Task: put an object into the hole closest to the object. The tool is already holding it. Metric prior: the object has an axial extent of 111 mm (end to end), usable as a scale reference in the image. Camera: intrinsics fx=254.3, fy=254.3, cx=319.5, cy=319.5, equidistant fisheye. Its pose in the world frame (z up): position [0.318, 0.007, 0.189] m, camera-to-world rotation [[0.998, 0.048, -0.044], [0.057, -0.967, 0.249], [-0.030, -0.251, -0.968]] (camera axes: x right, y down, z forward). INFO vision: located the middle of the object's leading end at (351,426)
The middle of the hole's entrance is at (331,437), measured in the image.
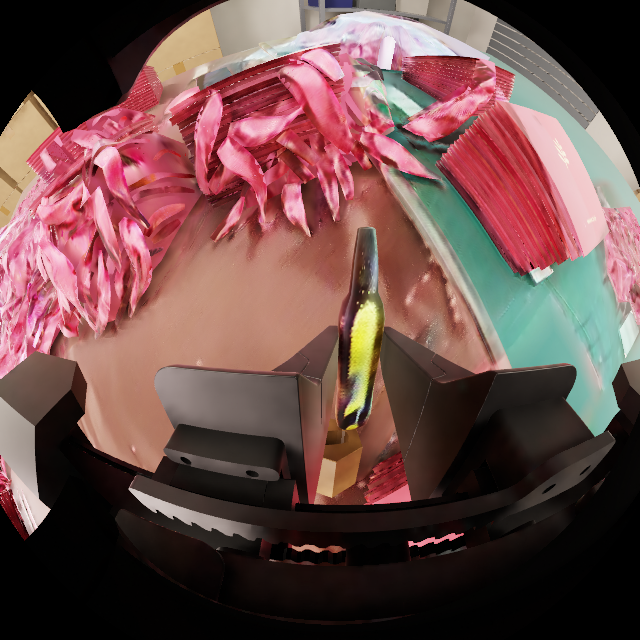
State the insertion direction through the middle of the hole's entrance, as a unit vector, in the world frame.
[0.00, -0.84, -0.54]
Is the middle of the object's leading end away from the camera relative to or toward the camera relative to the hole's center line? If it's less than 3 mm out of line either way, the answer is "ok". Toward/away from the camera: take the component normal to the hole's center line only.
Away
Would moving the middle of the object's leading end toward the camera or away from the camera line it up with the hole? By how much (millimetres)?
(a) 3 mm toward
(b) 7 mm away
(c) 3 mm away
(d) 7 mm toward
d
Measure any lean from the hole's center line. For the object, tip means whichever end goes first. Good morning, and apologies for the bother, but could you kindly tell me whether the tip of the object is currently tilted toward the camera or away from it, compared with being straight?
Away
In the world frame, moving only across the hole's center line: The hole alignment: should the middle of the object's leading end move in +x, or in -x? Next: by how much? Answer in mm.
-x, 11 mm
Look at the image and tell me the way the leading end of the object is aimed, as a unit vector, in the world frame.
[0.04, -0.68, -0.73]
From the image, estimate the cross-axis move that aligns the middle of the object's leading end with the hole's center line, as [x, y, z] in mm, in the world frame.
[-11.5, -3.5, 5.4]
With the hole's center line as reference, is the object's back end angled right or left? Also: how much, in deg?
Left, 1°
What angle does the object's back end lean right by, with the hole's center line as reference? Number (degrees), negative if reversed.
-1
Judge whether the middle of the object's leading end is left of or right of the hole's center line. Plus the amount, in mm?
Right, 11 mm
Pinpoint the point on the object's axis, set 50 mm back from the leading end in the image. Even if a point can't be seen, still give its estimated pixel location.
(358,365)
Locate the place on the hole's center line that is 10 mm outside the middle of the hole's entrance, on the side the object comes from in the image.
(332,425)
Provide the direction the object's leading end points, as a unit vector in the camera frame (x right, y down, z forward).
[0.02, 0.85, 0.53]
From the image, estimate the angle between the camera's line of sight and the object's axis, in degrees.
34°
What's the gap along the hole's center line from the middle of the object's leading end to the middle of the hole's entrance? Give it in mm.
3 mm
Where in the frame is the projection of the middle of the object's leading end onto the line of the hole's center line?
(331,433)
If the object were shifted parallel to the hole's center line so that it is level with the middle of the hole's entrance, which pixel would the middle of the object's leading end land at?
(350,430)
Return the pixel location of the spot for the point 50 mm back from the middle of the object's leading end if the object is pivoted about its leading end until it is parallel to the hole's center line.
(360,351)
